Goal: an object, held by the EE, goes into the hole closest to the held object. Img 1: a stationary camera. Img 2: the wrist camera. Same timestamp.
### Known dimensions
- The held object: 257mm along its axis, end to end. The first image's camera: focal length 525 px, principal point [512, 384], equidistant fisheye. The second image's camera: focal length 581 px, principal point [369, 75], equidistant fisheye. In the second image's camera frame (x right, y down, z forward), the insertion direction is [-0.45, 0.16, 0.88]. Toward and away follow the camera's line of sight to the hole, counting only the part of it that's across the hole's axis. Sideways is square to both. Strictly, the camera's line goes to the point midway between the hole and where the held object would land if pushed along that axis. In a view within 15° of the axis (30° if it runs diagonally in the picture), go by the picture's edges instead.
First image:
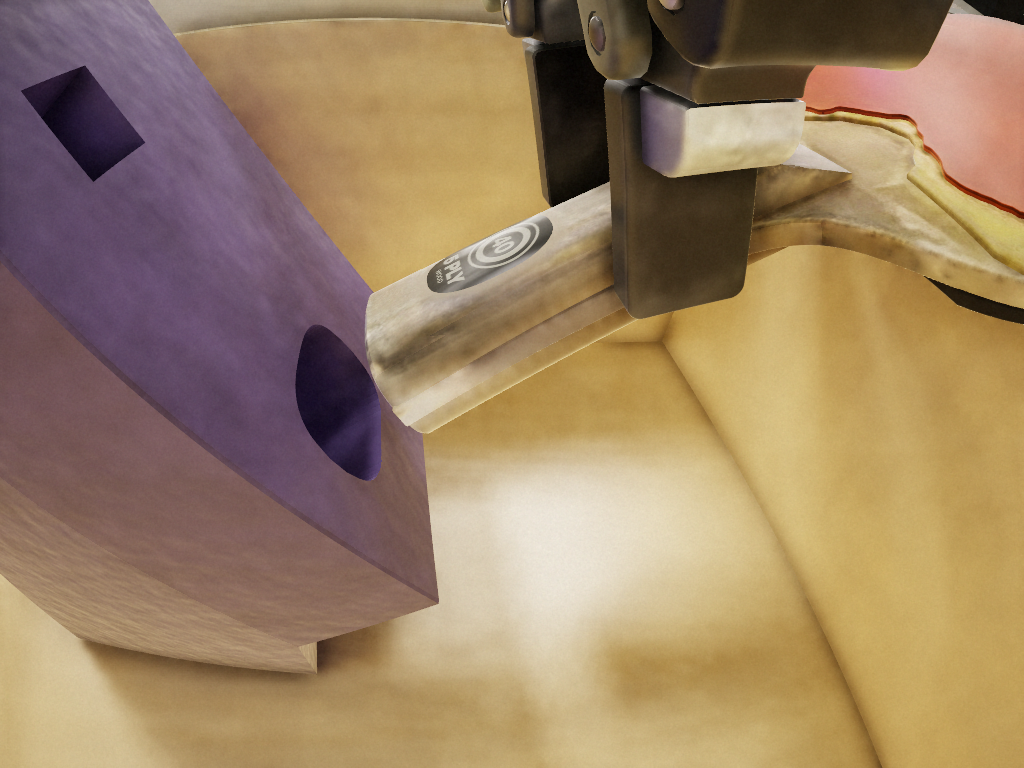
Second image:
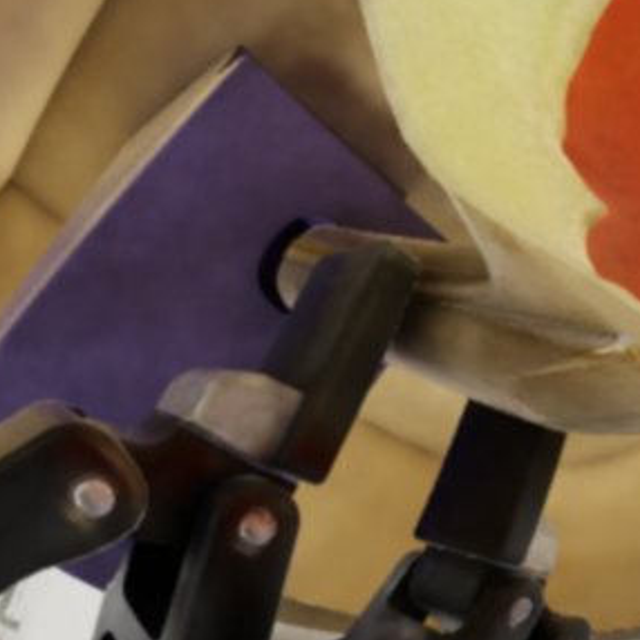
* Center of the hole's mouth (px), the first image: [342, 398]
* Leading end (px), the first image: [393, 364]
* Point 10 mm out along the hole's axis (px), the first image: [379, 378]
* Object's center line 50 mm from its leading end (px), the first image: [612, 255]
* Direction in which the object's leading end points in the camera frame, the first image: [-0.89, 0.42, 0.16]
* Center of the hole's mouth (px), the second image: [321, 278]
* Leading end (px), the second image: [336, 285]
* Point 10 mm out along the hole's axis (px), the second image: [335, 284]
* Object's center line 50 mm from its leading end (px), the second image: [448, 320]
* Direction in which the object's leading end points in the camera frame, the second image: [-0.46, 0.18, 0.87]
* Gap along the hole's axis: 0.0138 m
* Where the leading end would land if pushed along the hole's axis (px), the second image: [316, 277]
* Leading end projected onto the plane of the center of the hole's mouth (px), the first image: [341, 392]

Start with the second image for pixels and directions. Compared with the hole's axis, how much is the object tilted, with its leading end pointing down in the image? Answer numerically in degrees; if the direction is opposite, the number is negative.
+2

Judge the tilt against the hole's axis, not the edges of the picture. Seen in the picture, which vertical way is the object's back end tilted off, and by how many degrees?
Up, 2°
